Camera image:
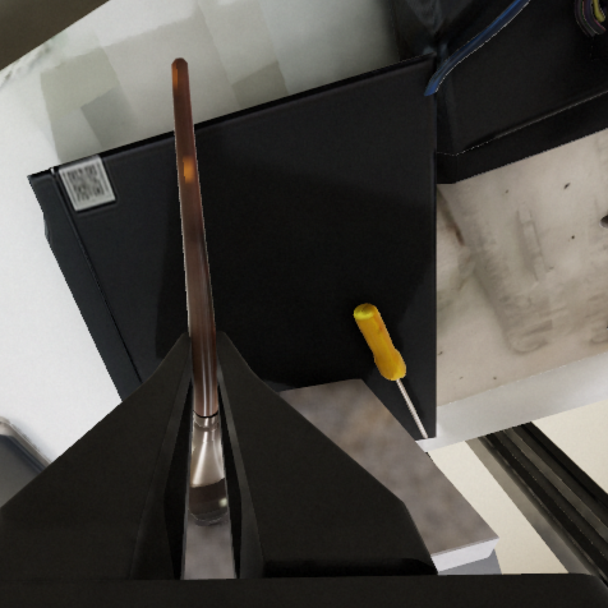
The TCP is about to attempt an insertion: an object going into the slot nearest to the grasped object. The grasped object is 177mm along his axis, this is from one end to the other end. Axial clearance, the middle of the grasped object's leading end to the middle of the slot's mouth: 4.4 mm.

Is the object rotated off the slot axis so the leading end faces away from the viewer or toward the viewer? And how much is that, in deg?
away, 1°

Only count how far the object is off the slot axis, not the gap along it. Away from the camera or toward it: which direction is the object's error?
Toward the camera.

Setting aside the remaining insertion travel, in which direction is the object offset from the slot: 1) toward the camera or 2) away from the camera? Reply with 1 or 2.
1
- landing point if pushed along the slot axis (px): (214, 525)
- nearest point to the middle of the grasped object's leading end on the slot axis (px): (217, 510)
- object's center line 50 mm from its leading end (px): (209, 444)
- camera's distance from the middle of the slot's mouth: 19.5 cm
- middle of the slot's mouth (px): (217, 516)

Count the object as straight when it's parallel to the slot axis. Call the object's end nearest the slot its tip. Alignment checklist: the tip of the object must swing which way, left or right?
left

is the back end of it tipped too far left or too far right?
left
